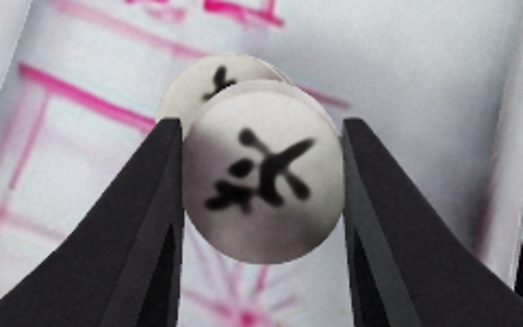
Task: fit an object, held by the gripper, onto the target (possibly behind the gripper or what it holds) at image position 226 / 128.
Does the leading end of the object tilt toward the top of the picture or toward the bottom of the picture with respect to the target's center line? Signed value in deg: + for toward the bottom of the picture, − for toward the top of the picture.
-10

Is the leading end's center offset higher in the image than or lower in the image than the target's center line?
Lower

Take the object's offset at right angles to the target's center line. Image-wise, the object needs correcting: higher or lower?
Higher
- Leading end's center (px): (263, 157)
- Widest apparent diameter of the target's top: 155 px
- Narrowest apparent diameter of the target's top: 145 px
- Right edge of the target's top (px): (300, 128)
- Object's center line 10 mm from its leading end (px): (262, 177)
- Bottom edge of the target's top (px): (226, 208)
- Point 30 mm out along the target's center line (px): (206, 144)

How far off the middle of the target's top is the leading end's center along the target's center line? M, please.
Can't tell exactly from nearly end-on: probably 0.0000 to 0.0110 m. A side view would settle it.
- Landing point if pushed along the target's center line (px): (264, 153)
